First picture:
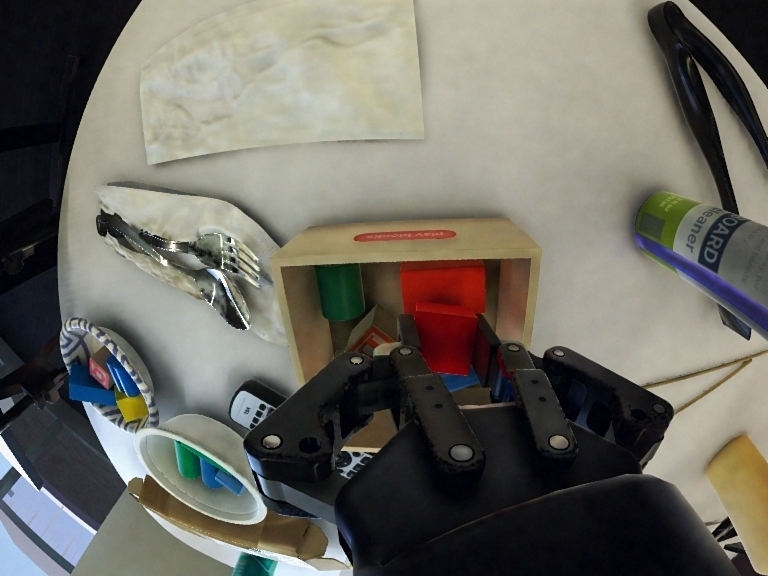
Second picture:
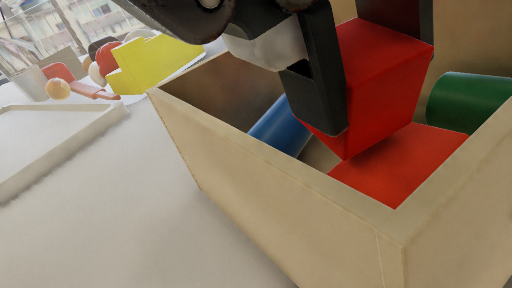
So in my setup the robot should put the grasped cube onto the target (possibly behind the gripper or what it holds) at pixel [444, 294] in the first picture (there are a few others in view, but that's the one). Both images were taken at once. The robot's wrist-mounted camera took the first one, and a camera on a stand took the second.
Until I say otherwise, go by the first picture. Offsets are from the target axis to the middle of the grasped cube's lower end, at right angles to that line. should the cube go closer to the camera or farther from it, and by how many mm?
closer to the camera, 17 mm

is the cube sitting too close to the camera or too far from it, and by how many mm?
too far from the camera, 17 mm

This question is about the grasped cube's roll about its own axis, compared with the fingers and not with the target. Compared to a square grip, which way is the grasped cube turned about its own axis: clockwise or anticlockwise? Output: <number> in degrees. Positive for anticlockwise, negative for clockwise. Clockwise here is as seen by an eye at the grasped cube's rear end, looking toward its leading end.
-6

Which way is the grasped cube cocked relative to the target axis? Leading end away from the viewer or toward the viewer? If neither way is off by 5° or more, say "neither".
Away

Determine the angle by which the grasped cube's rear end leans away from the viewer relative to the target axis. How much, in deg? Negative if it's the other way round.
-16

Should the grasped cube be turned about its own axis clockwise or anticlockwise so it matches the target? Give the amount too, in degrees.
Anticlockwise, 12°

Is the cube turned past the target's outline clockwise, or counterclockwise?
clockwise
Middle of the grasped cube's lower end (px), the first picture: [440, 329]
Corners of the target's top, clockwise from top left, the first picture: [399, 272], [485, 266], [485, 314], [404, 320]
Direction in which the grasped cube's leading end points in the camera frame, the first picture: [0.12, -0.12, 0.98]
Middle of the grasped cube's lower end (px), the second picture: [348, 119]
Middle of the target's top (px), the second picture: [388, 160]
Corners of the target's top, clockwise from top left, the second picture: [308, 186], [389, 115], [472, 133], [388, 228]
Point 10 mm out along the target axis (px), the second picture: [386, 136]
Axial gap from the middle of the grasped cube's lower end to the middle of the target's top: 10 mm
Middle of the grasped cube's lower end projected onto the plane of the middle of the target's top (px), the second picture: [352, 141]
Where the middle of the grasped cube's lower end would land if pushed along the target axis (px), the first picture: [439, 320]

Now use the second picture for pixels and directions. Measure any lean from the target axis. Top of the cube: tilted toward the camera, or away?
Toward

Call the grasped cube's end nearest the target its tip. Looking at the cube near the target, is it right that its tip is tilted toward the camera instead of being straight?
No
